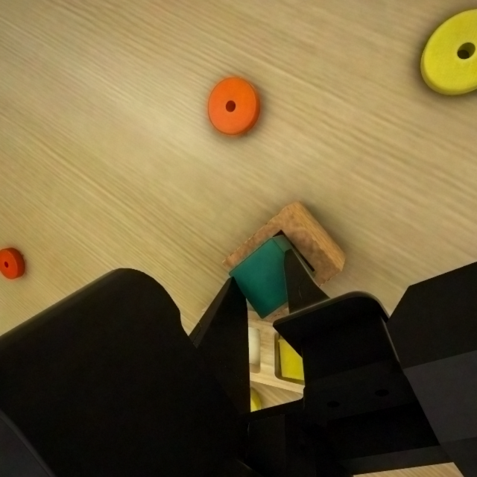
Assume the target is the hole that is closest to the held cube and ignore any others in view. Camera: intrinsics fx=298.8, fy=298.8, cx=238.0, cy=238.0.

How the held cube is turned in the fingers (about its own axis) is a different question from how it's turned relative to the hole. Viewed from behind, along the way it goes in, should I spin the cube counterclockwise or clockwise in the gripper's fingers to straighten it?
clockwise
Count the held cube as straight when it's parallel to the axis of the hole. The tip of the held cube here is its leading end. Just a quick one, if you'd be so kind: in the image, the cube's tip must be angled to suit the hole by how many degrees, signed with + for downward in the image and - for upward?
-7.1°
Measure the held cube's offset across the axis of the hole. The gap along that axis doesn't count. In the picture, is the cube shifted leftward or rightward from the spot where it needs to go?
It's shifted rightward.
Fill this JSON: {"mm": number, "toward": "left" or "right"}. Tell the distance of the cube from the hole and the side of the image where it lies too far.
{"mm": 1.6, "toward": "right"}
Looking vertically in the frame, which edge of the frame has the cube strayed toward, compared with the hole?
The bottom edge
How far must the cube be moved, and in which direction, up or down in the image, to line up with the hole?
1.3 mm up
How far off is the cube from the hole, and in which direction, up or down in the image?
1.3 mm down
